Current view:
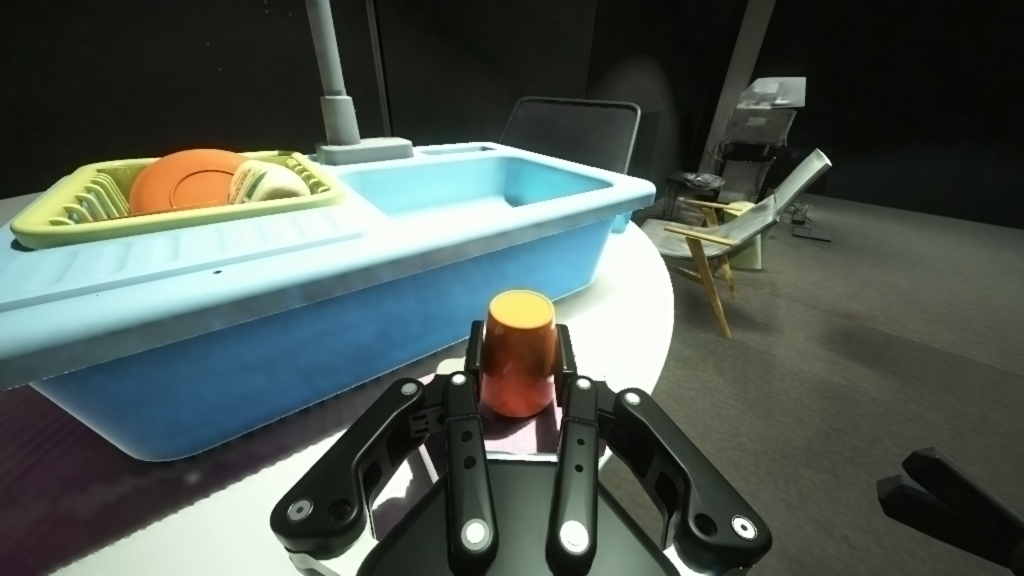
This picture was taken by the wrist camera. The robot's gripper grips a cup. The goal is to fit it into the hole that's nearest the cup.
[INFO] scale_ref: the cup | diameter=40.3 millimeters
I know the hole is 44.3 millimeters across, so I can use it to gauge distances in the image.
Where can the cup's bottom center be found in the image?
[516, 386]

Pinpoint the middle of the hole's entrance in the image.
[509, 389]

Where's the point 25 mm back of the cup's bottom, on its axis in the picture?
[518, 352]

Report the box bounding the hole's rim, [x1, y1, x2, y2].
[468, 361, 549, 424]

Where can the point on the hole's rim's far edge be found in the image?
[510, 362]

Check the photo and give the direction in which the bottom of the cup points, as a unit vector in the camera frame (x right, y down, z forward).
[-0.04, 0.85, 0.53]

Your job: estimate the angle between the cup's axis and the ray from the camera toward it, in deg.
42.1

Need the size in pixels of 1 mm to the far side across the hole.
1.4

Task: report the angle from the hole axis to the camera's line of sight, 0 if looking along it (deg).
42.8

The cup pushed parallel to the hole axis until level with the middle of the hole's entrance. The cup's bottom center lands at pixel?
[516, 390]

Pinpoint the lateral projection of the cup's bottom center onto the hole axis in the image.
[509, 385]

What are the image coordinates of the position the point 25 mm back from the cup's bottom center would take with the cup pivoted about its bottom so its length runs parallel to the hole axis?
[518, 351]

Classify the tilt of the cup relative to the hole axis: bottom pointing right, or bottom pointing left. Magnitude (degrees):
0.6° left

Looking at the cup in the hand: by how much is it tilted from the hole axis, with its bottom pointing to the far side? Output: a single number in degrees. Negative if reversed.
1.4

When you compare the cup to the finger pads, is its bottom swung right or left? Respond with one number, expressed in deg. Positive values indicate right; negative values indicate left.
0.1
